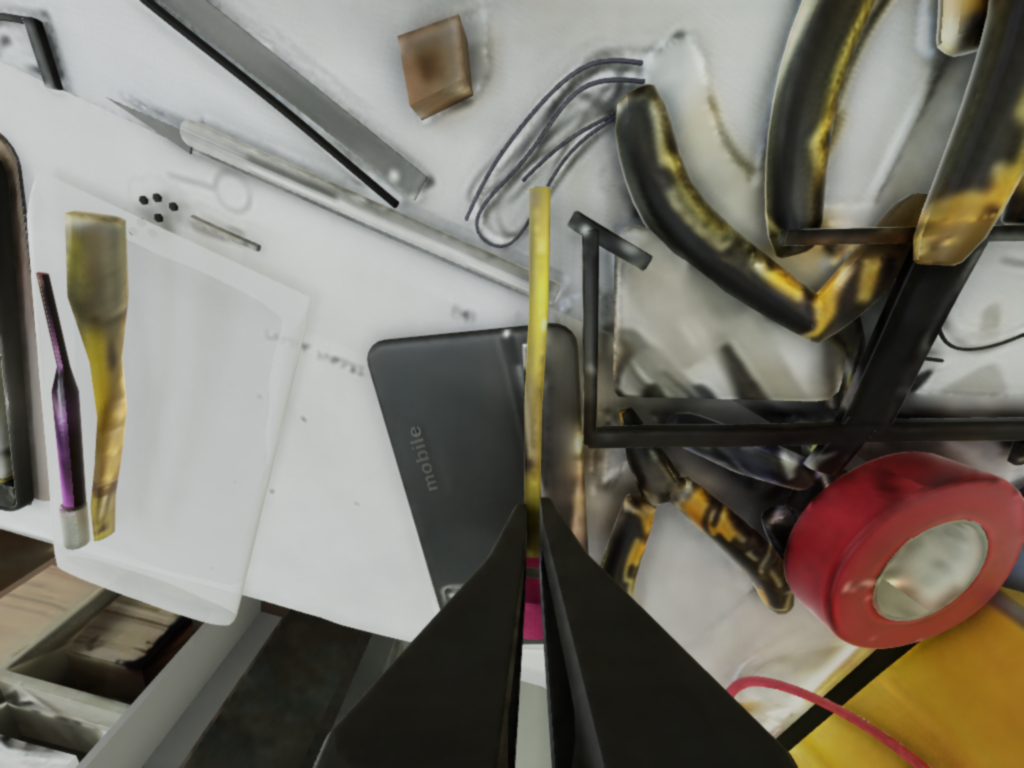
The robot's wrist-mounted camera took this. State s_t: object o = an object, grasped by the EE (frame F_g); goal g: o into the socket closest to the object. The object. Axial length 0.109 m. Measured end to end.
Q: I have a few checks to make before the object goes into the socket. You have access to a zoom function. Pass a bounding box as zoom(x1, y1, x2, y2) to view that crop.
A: zoom(470, 480, 590, 600)
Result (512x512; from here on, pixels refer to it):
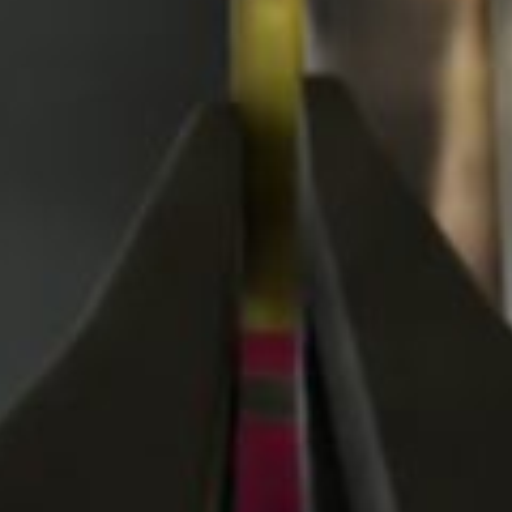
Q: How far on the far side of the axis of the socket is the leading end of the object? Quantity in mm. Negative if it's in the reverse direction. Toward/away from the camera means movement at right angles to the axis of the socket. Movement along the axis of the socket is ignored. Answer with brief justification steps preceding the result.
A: Leading end at (267, 322), socket at (268, 395)
Gap along the axis ≈ 8.2 mm
Pushed straight in, it lands at (265, 397)
Its miss has a component of 2.2 px towards the camera
Scale that way ≈ 10.99 px/mm
Offset = 2.2 / 10.99 = 0.2 mm
=> -0.2
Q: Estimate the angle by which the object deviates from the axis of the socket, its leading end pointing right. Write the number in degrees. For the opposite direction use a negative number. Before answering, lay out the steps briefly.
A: Leading end at (267, 322)
20 mm back along its center line: (271, 107)
If it were straight, that would be at (272, 118)
The difference has a component of 1.2 px left
At about 13.64 px/mm, that's 1.2 / 13.64 = 0.1 mm
Its back end leans asin(0.1 / 20) = 0° that way
=> 0
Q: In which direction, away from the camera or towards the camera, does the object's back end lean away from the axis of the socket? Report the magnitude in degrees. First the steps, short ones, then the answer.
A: If it were straight, the object would be seen about 42° from end-on
It's seen about 45° from end-on
Its back end leans 45 - 42 = 3° away from the camera, so its leading end points towards the camera
=> 3 degrees away
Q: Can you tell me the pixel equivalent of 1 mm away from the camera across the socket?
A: 11.0
